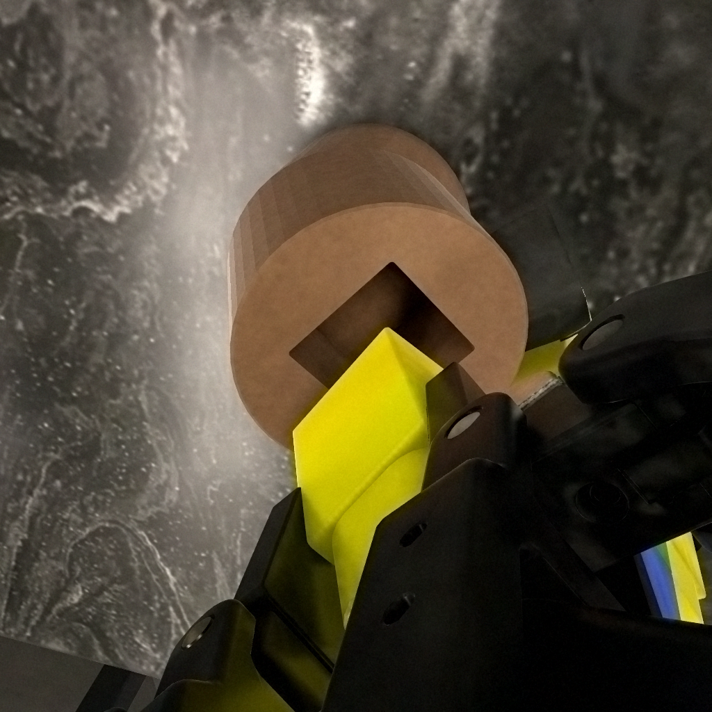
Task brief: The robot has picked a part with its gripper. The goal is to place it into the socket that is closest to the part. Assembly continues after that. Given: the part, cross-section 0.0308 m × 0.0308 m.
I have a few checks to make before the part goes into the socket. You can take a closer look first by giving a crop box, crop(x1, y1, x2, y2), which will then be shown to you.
crop(140, 210, 550, 620)
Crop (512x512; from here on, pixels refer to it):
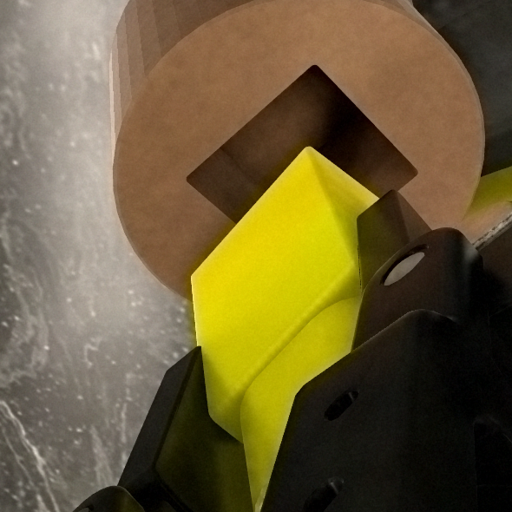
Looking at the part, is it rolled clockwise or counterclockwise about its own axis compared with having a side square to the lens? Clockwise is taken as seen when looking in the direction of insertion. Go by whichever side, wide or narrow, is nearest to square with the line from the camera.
counterclockwise
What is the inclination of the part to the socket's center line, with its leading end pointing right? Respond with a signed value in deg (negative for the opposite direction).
0.7
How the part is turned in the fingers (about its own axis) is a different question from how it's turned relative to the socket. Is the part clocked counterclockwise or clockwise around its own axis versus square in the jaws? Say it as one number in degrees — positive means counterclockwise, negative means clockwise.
9.2
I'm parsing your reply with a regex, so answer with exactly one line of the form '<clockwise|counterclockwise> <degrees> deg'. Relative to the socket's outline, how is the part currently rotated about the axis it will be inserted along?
counterclockwise 7.5 deg
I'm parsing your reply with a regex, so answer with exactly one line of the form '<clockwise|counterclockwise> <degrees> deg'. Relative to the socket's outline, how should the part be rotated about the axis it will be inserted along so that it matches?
clockwise 7.5 deg
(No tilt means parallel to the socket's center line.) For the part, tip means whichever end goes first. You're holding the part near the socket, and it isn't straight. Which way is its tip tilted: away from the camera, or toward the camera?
away
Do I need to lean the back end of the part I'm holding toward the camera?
No.
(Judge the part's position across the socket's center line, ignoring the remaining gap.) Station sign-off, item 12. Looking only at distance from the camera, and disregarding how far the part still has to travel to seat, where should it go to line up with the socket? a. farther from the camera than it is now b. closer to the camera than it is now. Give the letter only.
b
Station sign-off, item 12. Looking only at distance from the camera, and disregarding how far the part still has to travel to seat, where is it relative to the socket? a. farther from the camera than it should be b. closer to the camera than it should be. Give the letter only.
a
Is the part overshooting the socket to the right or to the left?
left
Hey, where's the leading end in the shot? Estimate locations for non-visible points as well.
(315, 260)
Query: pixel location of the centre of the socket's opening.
(304, 175)
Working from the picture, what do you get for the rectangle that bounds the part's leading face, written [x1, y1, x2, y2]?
[188, 143, 439, 363]
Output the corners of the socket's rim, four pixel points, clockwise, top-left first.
(183, 179), (315, 62), (420, 172), (295, 275)
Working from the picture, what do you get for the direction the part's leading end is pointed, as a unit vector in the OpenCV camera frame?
[-0.13, -0.42, 0.90]
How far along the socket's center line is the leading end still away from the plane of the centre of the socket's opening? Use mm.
19.4 mm
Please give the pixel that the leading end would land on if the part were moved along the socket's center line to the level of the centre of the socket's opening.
(294, 202)
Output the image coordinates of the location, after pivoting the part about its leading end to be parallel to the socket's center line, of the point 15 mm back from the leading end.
(335, 313)
